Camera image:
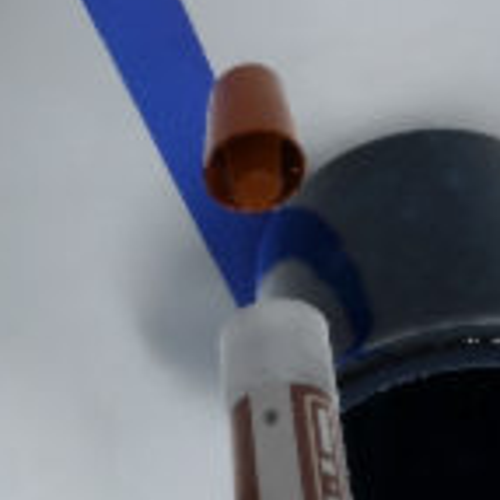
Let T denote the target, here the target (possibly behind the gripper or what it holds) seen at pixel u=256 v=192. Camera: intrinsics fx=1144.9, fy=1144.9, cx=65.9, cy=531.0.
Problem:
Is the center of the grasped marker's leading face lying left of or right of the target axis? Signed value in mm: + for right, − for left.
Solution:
0

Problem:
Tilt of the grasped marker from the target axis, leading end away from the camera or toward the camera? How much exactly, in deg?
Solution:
4.6 deg toward

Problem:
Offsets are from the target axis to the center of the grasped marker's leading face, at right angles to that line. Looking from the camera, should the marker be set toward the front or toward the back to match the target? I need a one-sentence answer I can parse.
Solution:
It should be set toward the front.

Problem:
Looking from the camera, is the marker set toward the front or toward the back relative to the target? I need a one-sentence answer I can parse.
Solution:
It is set toward the back.

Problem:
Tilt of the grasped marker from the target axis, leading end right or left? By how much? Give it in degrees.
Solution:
0.8 deg left
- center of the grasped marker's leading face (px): (272, 334)
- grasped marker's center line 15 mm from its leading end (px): (281, 405)
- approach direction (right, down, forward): [0.03, -0.82, 0.58]
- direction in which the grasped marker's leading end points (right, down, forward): [0.00, -0.86, 0.51]

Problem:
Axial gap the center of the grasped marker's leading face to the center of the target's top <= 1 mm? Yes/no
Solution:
no
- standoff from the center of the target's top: 31 mm
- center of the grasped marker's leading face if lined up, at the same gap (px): (268, 313)
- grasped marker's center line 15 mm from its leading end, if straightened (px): (279, 401)
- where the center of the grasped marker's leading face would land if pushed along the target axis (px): (260, 212)
